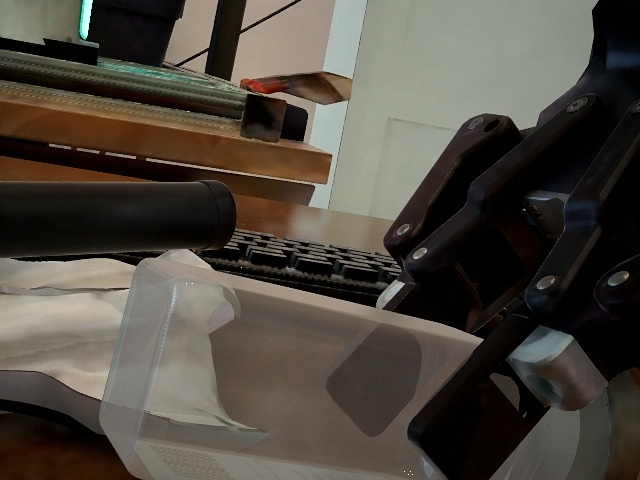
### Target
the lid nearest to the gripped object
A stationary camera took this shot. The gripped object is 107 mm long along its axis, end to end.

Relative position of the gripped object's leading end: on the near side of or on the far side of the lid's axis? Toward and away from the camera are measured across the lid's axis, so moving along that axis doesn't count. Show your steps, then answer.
Leading end at (533, 432), lid at (555, 429)
Gap along the axis ≈ 2.5 mm
Pushed straight in, it lands at (542, 433)
Its miss has a component of 13.1 px to the far side
Scale that way ≈ 2.31 px/mm
Offset = 13.1 / 2.31 = 5.7 mm
Final answer: Far side
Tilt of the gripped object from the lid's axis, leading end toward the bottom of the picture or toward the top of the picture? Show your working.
Leading end at (533, 432)
50 mm back along its center line: (363, 401)
If it were straight, that would be at (356, 421)
The difference has a component of 20.9 px toward the top of the picture
At about 4.26 px/mm, that's 20.9 / 4.26 = 4.9 mm
Its rear end leans asin(4.9 / 50) = 6° that way, so its leading end points toward the bottom of the picture
Final answer: Down
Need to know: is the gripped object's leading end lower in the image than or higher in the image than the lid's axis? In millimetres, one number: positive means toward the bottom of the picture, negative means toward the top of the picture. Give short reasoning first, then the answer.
Leading end at (533, 432), lid at (555, 429)
Gap along the axis ≈ 2.5 mm
Pushed straight in, it lands at (542, 433)
Its miss has a component of 4.5 px toward the bottom of the picture
Scale that way ≈ 3.98 px/mm
Offset = 4.5 / 3.98 = 1.1 mm
Final answer: +1.1
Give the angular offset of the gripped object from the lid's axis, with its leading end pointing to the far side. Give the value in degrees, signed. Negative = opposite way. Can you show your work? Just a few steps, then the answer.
If it were straight, the gripped object would be seen about 56° from end-on
It's seen about 53° from end-on
Its rear end leans 56 - 53 = 3° to the near side, so its leading end points to the far side
Final answer: +3
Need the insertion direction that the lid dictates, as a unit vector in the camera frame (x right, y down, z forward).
[0.92, 0.12, 0.37]
